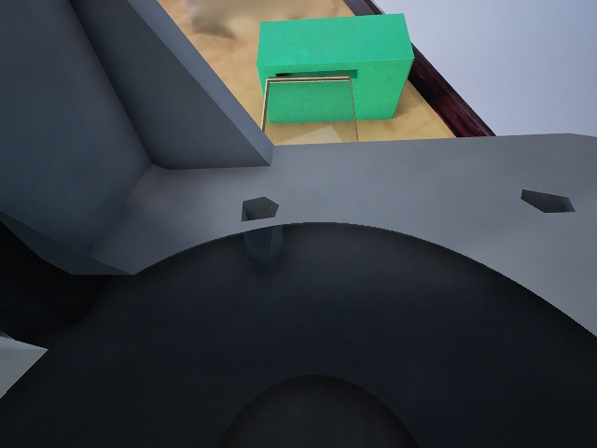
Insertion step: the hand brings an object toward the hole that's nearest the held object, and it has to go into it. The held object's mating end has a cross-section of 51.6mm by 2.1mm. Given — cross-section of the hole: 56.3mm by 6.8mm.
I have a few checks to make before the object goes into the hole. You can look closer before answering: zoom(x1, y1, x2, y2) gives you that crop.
zoom(220, 0, 410, 190)
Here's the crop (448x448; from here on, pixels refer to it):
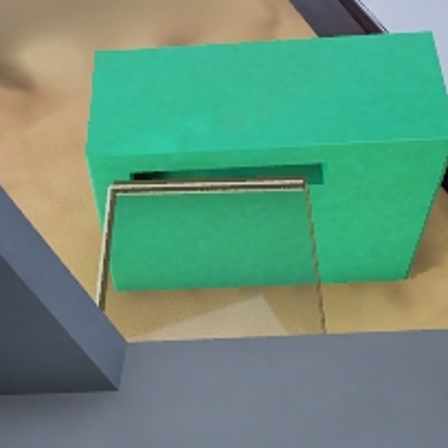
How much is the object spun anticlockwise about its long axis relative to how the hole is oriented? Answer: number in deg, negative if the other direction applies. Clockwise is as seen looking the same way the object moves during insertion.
0
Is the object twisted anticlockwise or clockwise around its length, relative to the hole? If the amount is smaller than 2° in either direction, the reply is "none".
none
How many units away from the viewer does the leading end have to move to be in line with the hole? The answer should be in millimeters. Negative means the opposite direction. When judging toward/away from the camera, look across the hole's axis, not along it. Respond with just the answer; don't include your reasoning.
13
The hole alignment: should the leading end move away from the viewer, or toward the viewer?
Away
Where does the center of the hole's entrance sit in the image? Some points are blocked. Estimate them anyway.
x=227, y=178
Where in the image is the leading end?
x=208, y=180
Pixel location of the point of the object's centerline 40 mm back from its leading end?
x=208, y=294
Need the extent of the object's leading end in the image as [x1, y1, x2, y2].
[111, 172, 306, 188]
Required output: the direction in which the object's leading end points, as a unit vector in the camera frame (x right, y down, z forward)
[0.01, -0.90, 0.43]
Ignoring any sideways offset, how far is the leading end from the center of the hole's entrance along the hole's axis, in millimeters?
17 mm
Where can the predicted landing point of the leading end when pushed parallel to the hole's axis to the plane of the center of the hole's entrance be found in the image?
x=207, y=136
